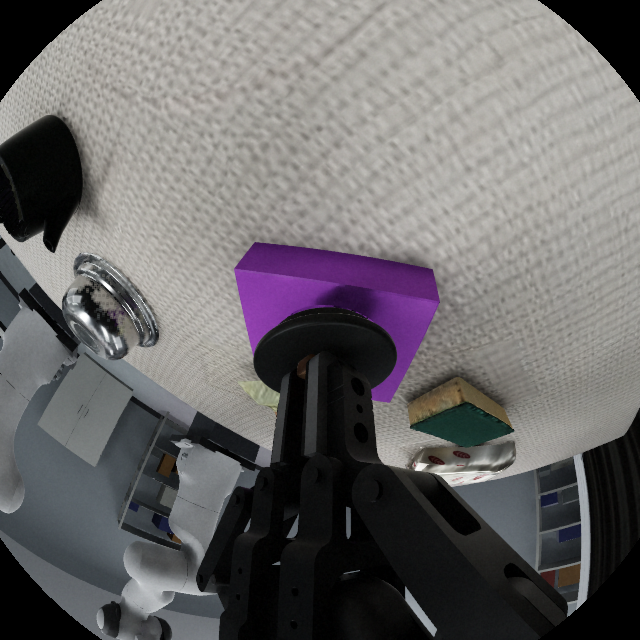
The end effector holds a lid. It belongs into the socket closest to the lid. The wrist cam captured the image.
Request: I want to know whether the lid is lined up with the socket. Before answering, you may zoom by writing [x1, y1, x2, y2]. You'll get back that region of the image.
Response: [250, 130, 600, 480]
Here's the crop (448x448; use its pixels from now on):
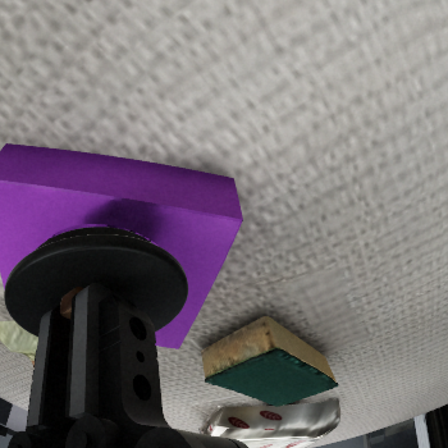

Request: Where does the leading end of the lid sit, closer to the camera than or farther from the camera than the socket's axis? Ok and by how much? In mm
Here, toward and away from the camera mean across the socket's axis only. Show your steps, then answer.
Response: Leading end at (95, 276), socket at (105, 277)
Gap along the axis ≈ 22.1 mm
Pushed straight in, it lands at (106, 233)
Its miss has a component of 42.9 px closer to the camera
Scale that way ≈ 1.62 px/mm
Offset = 42.9 / 1.62 = 26.5 mm
Answer: Closer, 26.5 mm

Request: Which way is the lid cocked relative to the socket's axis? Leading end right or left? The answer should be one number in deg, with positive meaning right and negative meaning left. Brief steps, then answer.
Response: Leading end at (95, 276)
10 mm back along its center line: (96, 301)
If it were straight, that would be at (89, 300)
The difference has a component of 7.3 px right
At about 3.09 px/mm, that's 7.3 / 3.09 = 2.4 mm
Its back end leans asin(2.4 / 10) = 14° that way, so its leading end points left
Answer: -14
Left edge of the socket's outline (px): (37, 261)
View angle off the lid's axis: 52°
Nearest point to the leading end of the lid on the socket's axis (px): (96, 318)
